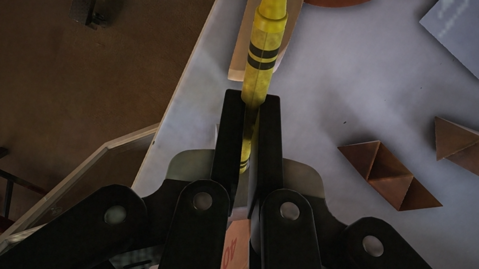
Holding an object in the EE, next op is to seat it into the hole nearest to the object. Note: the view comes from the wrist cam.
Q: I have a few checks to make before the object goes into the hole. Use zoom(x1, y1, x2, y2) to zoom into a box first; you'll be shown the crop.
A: zoom(200, 110, 300, 210)
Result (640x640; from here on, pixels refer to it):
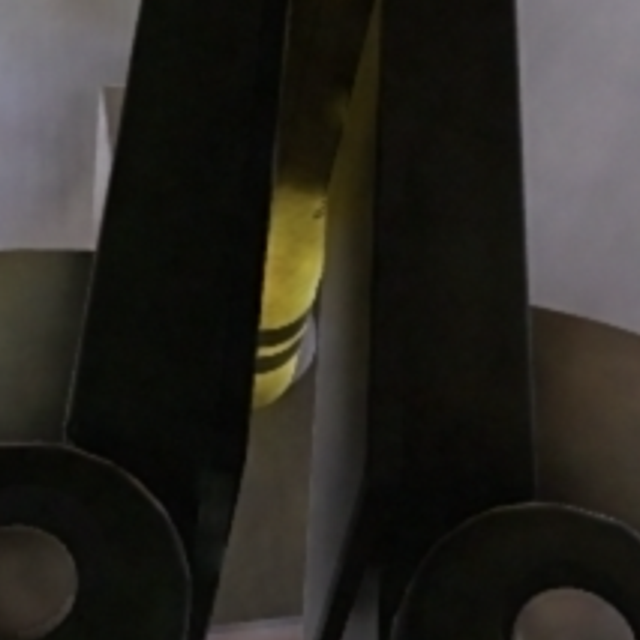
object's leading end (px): (239, 363)
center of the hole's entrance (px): (249, 332)
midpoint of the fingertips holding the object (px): (315, 10)
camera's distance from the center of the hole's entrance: 13.5 cm
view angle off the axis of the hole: 25°
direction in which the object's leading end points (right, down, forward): [-0.11, 0.56, 0.82]
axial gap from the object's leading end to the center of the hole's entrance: 1 mm
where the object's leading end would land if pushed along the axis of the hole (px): (238, 368)

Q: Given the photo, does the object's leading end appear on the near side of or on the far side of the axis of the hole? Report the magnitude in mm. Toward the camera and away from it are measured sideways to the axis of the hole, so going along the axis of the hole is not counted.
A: near side, 3 mm

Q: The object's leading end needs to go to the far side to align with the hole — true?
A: yes

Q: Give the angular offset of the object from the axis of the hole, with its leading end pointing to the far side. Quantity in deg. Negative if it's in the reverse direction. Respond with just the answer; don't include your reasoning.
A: -4
